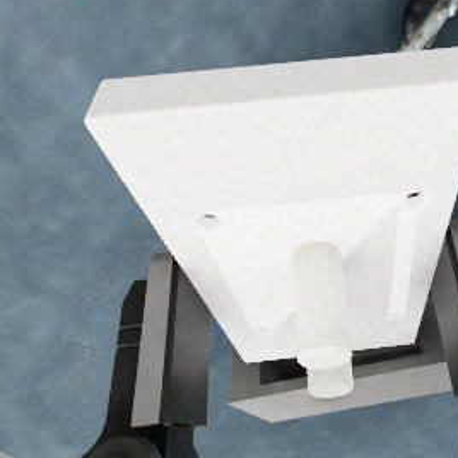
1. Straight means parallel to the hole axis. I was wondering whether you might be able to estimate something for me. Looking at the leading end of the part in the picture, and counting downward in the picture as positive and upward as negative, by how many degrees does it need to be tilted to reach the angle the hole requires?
-2°
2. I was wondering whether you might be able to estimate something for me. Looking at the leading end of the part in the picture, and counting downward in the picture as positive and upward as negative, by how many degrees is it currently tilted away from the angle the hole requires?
+2°
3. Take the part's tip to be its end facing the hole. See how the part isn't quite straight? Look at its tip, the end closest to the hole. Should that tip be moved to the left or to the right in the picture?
Right
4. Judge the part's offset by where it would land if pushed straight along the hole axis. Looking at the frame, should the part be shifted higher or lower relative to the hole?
Lower
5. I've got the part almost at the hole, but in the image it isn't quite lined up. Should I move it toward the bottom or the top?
bottom
